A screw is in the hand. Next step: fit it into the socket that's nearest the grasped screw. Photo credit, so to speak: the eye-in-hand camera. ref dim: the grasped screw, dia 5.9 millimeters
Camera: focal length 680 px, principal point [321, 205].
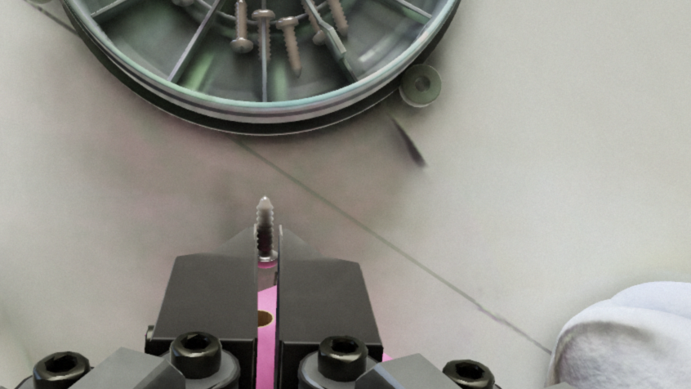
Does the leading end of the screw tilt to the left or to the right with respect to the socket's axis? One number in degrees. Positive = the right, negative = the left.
-1
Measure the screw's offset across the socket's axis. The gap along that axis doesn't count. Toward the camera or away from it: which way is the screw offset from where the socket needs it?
Toward
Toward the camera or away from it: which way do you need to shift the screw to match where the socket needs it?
Away
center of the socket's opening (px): [257, 318]
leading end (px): [265, 264]
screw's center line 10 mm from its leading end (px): [265, 220]
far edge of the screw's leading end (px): [265, 257]
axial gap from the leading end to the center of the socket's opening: 16 mm
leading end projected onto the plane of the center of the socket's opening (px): [266, 328]
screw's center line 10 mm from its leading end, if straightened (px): [264, 220]
